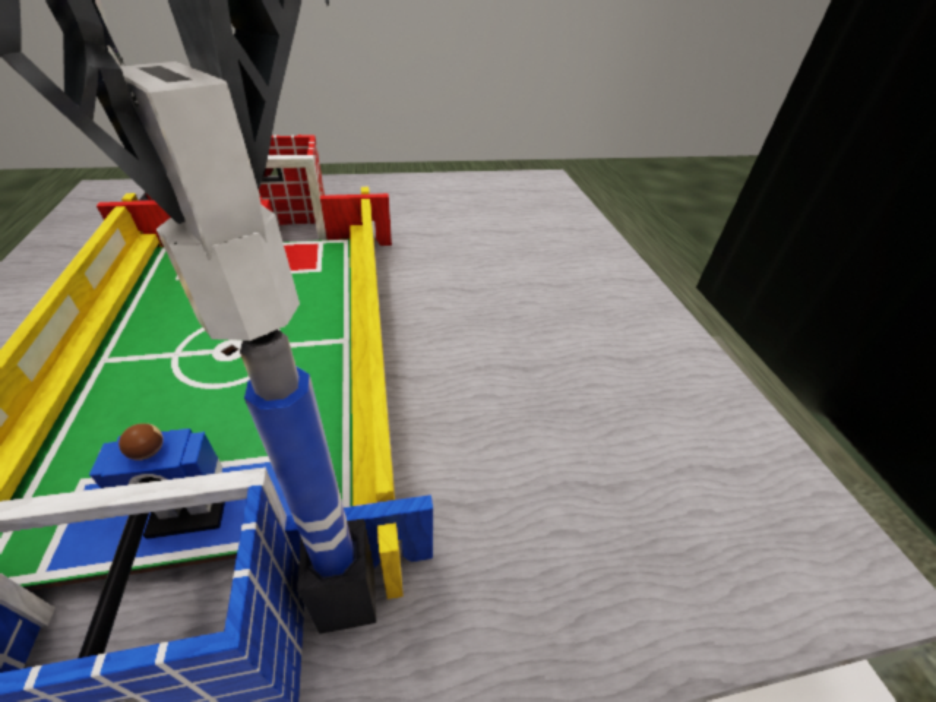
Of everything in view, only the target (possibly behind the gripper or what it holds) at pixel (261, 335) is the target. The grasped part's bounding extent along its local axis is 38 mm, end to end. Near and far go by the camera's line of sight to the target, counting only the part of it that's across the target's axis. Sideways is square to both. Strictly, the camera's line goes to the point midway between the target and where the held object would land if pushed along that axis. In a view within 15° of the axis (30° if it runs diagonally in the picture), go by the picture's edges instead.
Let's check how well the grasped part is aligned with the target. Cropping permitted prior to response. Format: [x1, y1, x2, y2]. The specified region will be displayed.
[100, 100, 390, 390]
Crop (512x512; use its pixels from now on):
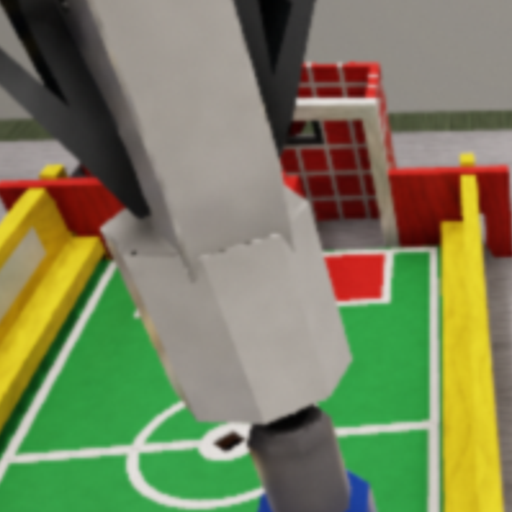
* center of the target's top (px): (285, 415)
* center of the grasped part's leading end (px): (266, 377)
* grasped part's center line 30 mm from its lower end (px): (154, 69)
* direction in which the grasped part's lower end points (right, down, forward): [0.00, 0.77, 0.64]
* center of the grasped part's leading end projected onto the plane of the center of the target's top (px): (272, 394)

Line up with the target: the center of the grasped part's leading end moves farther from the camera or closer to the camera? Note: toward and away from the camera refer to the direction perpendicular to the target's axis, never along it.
closer

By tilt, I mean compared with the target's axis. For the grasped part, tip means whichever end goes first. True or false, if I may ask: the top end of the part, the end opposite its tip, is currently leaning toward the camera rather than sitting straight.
False

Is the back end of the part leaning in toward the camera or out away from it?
away

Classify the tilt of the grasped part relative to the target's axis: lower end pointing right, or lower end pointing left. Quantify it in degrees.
right, 1 degree

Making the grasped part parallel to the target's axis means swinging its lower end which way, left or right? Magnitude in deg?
left, 1 degree

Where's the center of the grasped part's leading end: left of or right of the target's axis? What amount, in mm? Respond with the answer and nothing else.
left, 0.5 mm
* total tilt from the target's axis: 4 degrees
